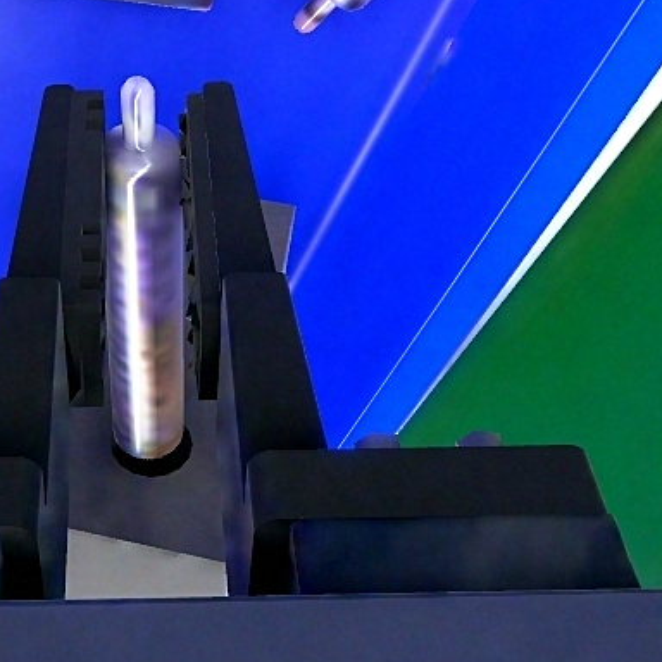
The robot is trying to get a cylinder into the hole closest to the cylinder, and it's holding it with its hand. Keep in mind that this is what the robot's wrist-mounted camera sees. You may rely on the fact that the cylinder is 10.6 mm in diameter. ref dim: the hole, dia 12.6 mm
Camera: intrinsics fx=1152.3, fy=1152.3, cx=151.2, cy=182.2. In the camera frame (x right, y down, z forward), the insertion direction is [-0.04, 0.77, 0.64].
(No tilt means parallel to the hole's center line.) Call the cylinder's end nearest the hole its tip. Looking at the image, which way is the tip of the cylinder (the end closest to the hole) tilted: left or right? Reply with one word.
right
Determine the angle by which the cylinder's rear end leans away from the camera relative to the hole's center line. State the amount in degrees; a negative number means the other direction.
1
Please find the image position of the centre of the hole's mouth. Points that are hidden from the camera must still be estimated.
(151, 442)
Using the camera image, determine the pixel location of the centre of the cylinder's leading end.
(148, 433)
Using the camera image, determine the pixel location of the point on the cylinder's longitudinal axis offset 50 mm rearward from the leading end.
(139, 180)
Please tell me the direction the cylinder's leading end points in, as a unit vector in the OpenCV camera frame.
[0.02, 0.78, 0.63]
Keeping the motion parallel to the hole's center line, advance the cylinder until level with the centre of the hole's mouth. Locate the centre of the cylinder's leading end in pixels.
(148, 439)
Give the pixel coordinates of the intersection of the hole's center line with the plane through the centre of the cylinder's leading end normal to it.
(151, 436)
